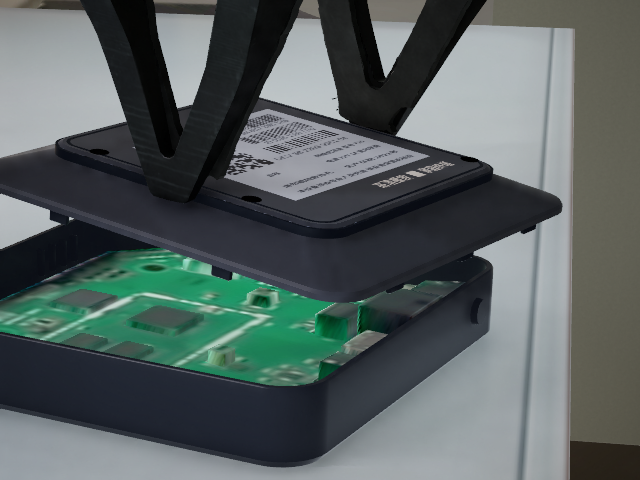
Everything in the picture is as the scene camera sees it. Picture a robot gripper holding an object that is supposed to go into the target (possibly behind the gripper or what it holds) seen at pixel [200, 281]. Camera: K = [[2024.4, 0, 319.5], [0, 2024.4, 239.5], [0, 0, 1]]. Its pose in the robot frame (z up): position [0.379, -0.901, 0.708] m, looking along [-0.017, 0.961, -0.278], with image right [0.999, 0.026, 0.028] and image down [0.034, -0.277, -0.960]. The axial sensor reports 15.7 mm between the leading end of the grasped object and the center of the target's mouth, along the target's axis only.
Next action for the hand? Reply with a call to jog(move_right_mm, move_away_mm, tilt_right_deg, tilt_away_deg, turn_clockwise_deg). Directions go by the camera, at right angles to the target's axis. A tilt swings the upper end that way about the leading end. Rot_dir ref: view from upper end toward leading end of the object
jog(-17.0, -14.0, -5, 3, -7)

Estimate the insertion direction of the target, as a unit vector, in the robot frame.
[0.00, 0.00, -1.00]

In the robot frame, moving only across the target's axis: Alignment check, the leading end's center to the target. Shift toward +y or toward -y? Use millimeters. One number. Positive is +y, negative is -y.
-15.0

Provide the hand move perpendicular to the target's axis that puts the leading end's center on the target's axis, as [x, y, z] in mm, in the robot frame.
[-16.1, -15.0, 0.0]

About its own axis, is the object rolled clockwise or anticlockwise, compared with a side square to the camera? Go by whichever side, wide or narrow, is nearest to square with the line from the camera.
clockwise

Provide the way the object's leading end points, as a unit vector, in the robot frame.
[-0.09, 0.04, -1.00]

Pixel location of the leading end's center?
(273,202)

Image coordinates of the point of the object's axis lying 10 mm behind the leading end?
(278,163)

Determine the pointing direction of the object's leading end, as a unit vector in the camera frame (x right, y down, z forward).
[-0.12, 0.94, 0.32]

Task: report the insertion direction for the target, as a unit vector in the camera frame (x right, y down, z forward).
[-0.03, 0.96, 0.28]

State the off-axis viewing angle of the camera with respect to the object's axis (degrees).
72°

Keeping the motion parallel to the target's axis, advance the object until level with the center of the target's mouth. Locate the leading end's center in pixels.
(272,265)
